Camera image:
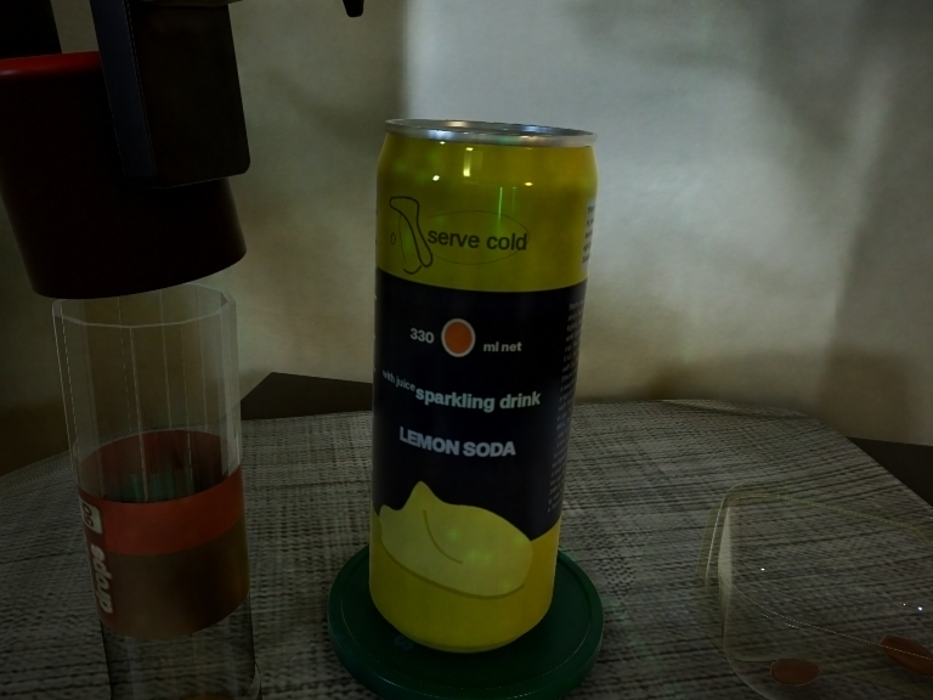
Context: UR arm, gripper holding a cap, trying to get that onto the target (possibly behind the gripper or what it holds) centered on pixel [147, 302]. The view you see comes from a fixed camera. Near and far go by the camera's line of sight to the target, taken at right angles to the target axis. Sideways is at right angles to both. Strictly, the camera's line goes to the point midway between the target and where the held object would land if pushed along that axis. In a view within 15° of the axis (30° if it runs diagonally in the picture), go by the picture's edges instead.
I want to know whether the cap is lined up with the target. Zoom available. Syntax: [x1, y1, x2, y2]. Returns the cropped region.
[0, 0, 440, 440]
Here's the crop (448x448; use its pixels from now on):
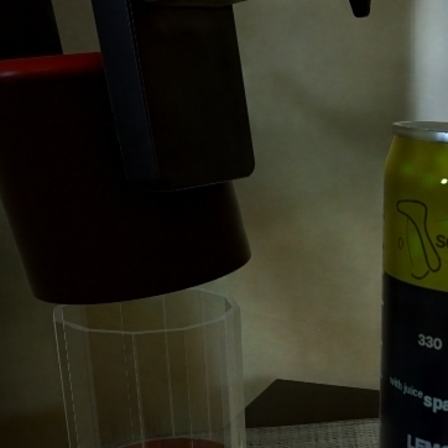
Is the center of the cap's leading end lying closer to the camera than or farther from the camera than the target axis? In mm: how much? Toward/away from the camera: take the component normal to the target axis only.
0.3 mm closer
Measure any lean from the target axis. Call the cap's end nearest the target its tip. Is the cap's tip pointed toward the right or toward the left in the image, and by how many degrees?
Toward the right, 8.7°
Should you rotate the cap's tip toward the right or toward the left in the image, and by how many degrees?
Toward the left, 8.7°
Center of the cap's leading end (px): (146, 271)
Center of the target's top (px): (149, 307)
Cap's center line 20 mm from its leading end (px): (119, 163)
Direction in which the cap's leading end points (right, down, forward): [0.08, 0.92, 0.38]
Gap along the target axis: 7.1 mm
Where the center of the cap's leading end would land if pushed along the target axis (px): (149, 308)
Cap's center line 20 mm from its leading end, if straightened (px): (137, 162)
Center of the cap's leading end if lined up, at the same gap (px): (146, 271)
